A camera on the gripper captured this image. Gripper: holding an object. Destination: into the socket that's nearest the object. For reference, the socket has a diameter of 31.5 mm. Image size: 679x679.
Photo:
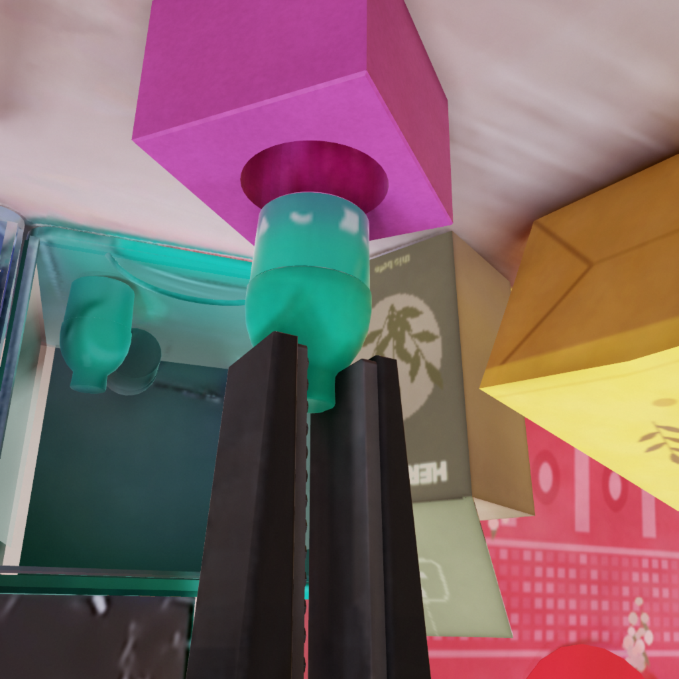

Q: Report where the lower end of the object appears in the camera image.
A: [314, 219]

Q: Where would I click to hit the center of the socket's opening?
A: [314, 186]

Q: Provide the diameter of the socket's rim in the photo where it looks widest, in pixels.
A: 148

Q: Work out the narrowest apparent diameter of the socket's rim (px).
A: 82

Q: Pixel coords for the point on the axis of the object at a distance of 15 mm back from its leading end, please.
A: [310, 283]

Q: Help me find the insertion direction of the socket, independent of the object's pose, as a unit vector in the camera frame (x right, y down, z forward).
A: [0.02, -0.94, 0.35]

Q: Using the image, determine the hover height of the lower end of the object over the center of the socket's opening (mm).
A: 7

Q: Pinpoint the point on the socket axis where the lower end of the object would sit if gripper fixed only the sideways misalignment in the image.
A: [313, 213]

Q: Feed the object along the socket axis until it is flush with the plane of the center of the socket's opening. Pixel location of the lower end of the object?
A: [315, 193]

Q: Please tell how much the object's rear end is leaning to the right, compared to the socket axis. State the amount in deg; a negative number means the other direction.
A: -1

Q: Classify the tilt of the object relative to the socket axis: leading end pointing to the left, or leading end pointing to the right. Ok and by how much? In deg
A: 1° right

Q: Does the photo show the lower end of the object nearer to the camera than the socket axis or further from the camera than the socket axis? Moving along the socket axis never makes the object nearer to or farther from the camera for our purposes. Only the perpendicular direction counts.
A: further

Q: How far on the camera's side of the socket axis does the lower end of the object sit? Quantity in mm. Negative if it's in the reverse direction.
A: -3
